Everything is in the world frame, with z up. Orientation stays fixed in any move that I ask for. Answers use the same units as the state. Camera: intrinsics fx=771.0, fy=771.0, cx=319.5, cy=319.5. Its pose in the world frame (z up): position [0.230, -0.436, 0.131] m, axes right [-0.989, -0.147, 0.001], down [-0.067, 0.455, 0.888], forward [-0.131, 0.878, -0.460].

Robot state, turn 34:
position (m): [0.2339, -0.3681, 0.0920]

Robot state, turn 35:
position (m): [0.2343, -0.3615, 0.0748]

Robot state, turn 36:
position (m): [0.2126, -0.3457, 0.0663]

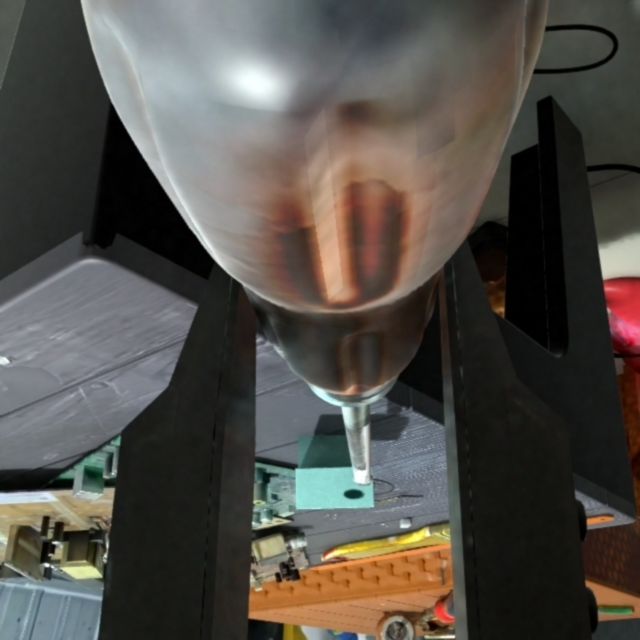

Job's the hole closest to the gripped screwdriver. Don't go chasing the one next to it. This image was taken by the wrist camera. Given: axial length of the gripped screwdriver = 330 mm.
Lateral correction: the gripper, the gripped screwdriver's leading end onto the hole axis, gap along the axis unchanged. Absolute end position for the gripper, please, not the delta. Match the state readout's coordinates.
[0.2166, -0.3440, 0.0703]
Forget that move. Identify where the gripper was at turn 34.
[0.2339, -0.3681, 0.0920]
